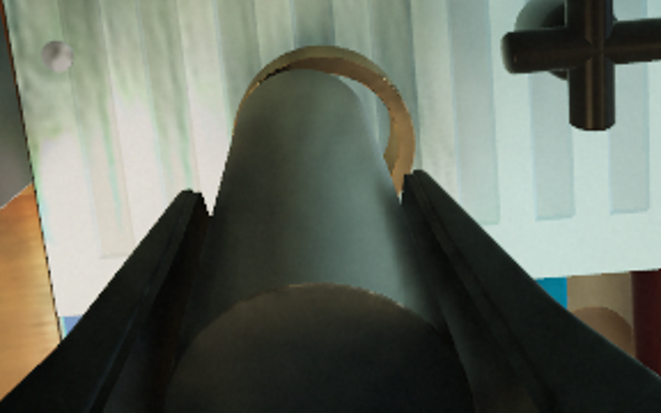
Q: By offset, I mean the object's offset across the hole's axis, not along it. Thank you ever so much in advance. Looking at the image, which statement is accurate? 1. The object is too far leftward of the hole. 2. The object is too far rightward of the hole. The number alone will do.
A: 1
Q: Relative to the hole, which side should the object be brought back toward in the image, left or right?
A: Right
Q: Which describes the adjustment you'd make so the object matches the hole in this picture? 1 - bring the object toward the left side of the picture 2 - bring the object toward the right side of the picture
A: 2
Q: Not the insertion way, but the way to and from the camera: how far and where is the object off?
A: 4 mm too close to the camera
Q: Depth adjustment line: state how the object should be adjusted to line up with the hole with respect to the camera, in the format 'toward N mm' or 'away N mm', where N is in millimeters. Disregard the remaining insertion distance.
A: away 4 mm
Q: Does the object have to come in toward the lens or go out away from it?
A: out
